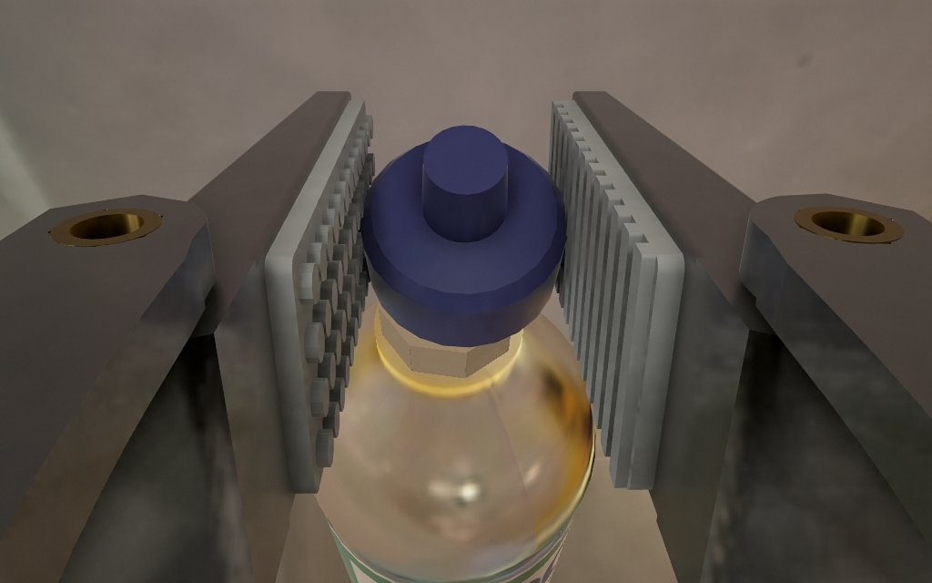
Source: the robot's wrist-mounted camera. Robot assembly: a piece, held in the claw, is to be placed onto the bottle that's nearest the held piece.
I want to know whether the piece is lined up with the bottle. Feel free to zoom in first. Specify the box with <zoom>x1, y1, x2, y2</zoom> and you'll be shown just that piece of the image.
<zoom>320, 80, 670, 430</zoom>
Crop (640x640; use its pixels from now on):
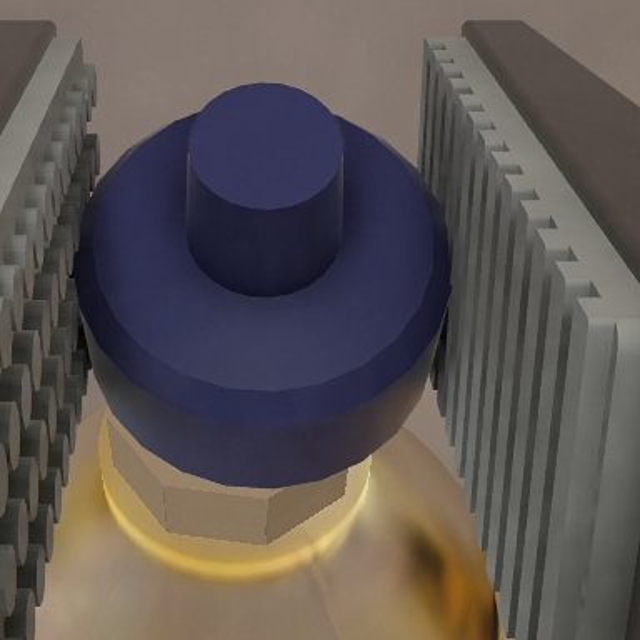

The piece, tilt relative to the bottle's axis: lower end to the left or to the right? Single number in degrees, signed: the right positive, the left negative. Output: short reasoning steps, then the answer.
Lower end at (262, 328)
20 mm back along its center line: (265, 164)
If it were straight, that would be at (265, 121)
The difference has a component of 0.1 px to the left
At about 16.75 px/mm, that's 0.1 / 16.75 = 0.0 mm
Its back end leans asin(0.0 / 20) = 0° that way
Final answer: 0

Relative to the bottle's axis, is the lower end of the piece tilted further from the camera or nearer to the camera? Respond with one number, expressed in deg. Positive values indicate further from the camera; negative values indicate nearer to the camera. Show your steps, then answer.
If it were straight, the piece would be seen about 39° from end-on
It's seen about 29° from end-on
Its back end leans 39 - 29 = 10° nearer to the camera, so its lower end points further from the camera
Final answer: 10
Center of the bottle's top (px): (236, 390)
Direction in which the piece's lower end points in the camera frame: [-0.01, 0.45, 0.90]
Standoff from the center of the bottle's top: 7.3 mm
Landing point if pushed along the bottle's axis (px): (261, 388)
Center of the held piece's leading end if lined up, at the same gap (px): (235, 330)
